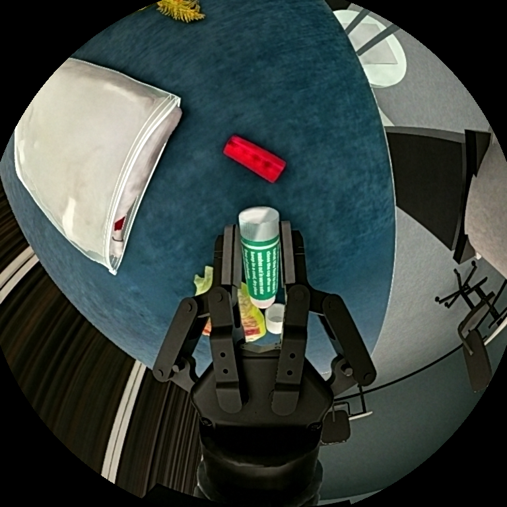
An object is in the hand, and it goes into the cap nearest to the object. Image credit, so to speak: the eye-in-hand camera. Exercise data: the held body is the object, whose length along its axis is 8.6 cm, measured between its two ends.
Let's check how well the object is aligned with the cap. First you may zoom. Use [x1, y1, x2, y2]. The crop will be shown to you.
[220, 180, 360, 320]
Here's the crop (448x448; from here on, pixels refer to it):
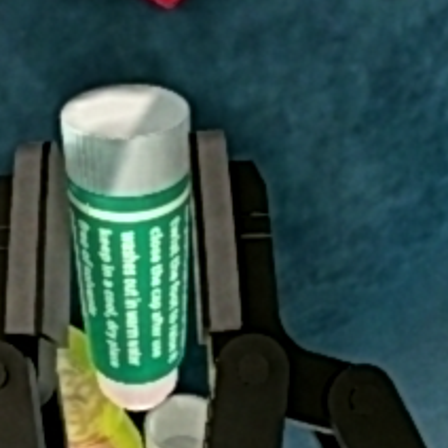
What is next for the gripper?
Swing the object's back end 3 degrees away from the camera, pivoting on its leading end. Move the object 14.2 mm right and 8.5 mm away from the camera. Then push it straight in.
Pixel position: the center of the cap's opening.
[183, 423]
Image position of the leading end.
[137, 384]
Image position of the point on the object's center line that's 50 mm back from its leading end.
[131, 250]
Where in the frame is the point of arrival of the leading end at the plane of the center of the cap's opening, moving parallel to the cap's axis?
[140, 444]
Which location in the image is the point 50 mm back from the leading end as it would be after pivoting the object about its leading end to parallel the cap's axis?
[130, 243]
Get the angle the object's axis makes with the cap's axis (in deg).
3 degrees
